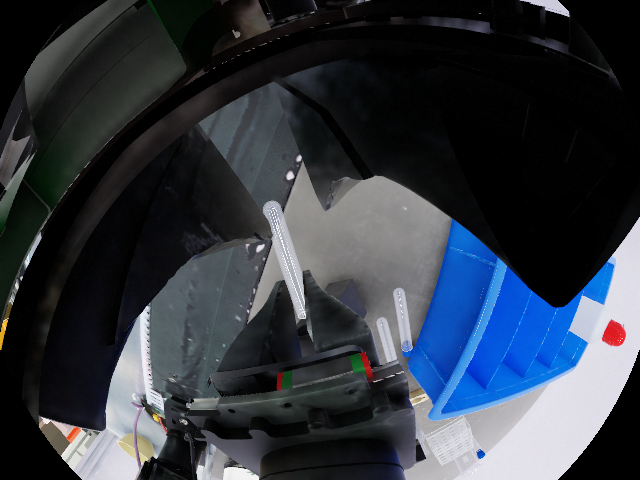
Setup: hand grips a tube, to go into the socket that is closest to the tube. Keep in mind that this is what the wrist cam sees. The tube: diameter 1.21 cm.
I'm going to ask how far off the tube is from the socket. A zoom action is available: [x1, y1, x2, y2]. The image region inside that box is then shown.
[250, 250, 370, 370]
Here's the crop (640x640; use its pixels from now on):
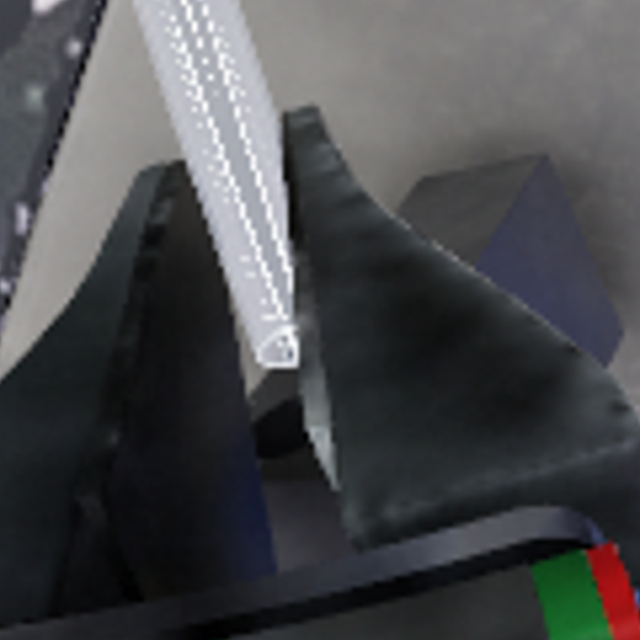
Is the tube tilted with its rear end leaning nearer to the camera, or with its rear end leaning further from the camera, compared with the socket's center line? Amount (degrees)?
3.1° further
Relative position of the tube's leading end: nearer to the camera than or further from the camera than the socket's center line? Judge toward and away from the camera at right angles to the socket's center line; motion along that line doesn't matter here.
Nearer
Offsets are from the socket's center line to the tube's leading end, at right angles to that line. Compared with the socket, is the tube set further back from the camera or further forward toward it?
Further forward
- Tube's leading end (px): (303, 343)
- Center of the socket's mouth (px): (291, 424)
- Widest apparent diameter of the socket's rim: 108 px
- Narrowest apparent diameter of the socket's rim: 51 px
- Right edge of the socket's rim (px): (339, 399)
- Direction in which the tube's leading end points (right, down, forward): [0.29, 0.95, 0.09]
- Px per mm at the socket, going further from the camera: 3.7
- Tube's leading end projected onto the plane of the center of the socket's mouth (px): (340, 411)
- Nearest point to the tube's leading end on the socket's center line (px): (254, 357)
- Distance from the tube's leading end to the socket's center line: 6.9 mm
